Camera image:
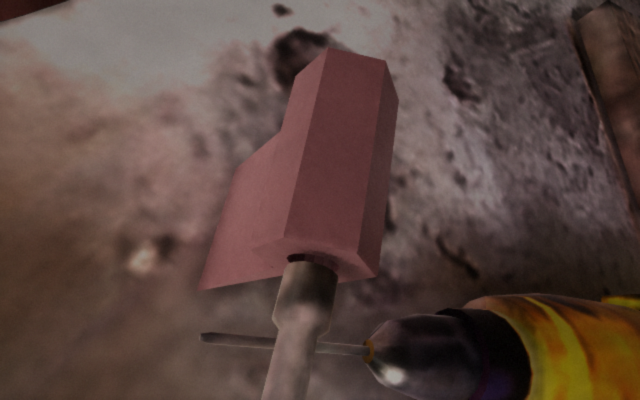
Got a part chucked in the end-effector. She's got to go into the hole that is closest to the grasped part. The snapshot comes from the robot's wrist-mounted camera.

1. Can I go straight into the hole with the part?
No. Swing the part's back end 9° to the far side, pivoting on its leading end. Move the part 4.6 mm to the far side. Then slide it straight in.
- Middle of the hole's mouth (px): (313, 263)
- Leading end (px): (311, 274)
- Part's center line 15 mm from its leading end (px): (296, 343)
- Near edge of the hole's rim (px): (314, 254)
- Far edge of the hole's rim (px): (311, 270)
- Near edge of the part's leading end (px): (314, 262)
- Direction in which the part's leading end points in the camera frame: [0.19, -0.80, 0.57]
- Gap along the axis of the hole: 4.0 mm
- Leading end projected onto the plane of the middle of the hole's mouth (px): (315, 257)
